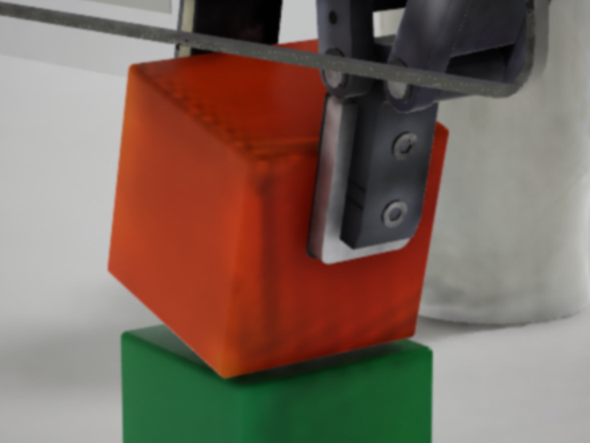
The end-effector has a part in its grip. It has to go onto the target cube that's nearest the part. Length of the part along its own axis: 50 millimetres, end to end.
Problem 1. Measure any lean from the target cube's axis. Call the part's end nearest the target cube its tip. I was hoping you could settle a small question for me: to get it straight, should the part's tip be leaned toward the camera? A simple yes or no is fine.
Yes

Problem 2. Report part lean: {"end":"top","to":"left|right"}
{"end":"top","to":"right"}

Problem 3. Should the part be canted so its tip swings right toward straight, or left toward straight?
Right

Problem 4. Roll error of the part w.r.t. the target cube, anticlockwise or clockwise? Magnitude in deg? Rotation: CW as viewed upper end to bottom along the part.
1° clockwise

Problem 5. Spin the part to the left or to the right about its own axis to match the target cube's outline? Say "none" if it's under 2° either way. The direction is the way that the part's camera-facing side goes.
none
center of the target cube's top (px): (275, 338)
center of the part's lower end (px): (259, 305)
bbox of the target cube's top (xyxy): [116, 295, 436, 387]
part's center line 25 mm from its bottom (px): (273, 202)
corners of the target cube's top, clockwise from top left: (116, 330), (301, 295), (436, 347), (245, 387)
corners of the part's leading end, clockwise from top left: (104, 272), (292, 236), (417, 338), (222, 381)
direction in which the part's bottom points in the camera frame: [-0.13, 0.89, 0.44]
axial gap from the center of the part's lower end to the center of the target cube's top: 7.4 mm
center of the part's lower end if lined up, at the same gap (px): (274, 306)
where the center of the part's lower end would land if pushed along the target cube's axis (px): (259, 337)
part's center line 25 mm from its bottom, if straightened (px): (258, 192)
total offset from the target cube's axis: 3.4 mm
